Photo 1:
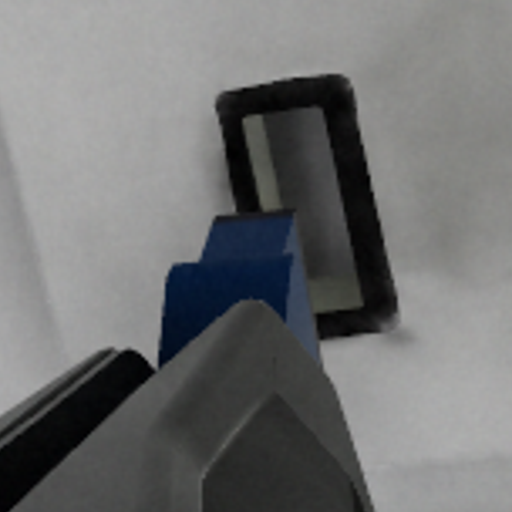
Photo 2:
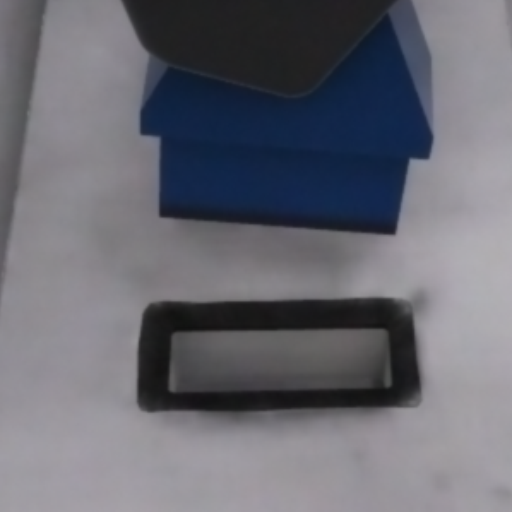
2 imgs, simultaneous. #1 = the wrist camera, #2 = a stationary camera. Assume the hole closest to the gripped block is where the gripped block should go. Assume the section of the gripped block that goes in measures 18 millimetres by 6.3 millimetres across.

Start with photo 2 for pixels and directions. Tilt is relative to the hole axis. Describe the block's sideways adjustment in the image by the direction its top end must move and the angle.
Left, 4°
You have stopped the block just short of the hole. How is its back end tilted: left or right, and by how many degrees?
Right, 4°
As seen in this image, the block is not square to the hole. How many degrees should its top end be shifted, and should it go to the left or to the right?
4 degrees, to the left
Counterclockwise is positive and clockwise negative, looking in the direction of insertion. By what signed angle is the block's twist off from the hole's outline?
-3°
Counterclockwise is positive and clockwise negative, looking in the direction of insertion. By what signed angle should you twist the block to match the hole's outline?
+3°
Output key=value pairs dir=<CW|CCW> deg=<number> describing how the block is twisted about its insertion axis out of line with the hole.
dir=CW deg=3
